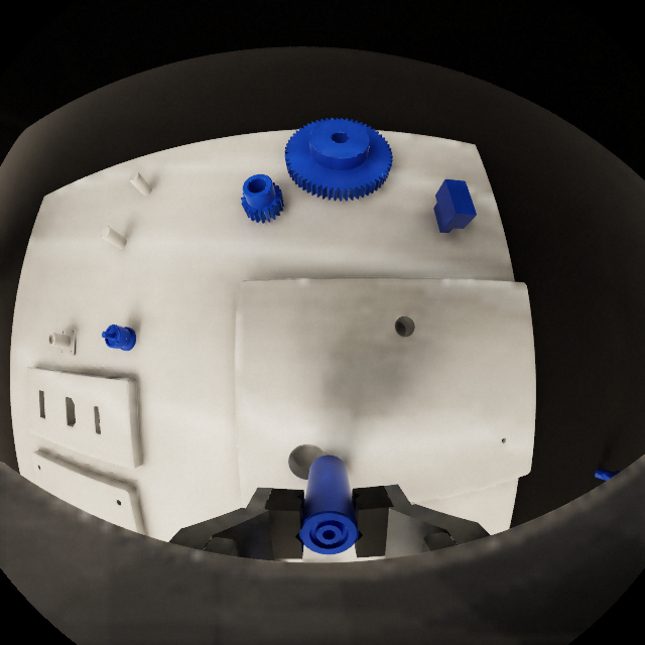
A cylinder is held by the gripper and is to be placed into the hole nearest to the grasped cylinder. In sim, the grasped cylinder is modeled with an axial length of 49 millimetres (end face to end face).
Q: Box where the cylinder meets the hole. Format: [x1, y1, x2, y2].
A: [260, 410, 380, 530]
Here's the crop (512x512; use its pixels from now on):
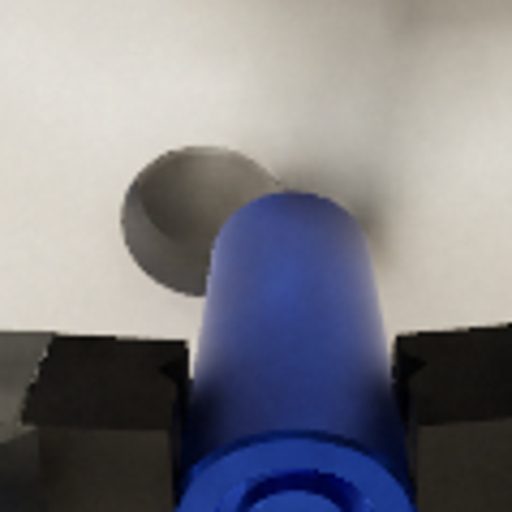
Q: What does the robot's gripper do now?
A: Move the cylinder 9.0 mm left and 3.7 mm towards the camera. Then push it straight in.
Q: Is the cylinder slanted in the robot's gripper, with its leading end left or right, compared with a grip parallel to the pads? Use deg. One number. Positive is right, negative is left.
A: 0.5
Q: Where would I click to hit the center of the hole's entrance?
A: (204, 223)
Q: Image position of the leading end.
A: (291, 261)
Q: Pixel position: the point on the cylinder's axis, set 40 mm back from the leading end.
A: (293, 462)
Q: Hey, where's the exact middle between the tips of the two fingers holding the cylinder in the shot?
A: (291, 406)
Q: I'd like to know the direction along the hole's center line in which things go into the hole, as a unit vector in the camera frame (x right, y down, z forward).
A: [0.00, 0.16, 0.99]
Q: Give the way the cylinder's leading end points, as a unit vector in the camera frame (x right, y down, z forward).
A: [0.02, 0.14, 0.99]
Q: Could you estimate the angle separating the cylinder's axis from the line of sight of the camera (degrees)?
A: 22.3 deg
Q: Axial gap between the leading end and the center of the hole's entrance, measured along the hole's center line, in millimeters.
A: 0.3 mm
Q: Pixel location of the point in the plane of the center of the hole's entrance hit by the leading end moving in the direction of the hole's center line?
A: (291, 260)
